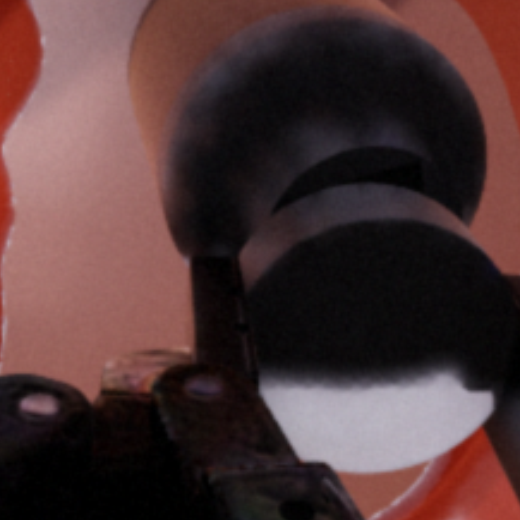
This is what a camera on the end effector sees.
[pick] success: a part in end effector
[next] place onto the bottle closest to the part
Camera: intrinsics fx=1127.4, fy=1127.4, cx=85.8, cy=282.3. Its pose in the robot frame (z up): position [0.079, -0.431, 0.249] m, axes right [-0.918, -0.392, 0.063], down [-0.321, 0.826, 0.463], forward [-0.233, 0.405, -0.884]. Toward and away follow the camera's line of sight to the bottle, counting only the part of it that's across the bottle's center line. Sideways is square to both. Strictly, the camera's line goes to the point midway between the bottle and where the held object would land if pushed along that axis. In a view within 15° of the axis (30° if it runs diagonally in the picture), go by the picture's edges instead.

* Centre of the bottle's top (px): x=363, y=241
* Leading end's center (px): x=355, y=309
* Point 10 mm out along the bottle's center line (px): x=382, y=270
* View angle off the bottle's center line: 31°
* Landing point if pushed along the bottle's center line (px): x=339, y=280
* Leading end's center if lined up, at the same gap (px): x=380, y=267

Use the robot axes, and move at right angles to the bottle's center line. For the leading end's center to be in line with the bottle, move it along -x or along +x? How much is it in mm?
0.0 mm

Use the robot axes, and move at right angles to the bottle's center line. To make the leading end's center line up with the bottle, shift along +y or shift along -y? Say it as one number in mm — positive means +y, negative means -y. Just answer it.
-7.4

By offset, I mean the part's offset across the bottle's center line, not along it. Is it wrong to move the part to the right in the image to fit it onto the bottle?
No

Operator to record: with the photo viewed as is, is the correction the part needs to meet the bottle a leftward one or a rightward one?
Rightward

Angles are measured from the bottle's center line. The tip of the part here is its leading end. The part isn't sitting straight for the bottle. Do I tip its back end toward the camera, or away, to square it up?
Away

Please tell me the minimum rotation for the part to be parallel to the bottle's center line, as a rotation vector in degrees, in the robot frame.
[-2, -7, 0]

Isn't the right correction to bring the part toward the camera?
Yes

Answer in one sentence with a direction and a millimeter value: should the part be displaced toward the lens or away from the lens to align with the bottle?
It should be displaced 4.1 mm toward the lens.

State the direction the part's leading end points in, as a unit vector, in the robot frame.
[-0.13, 0.03, -0.99]

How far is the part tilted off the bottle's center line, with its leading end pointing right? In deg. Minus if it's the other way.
3
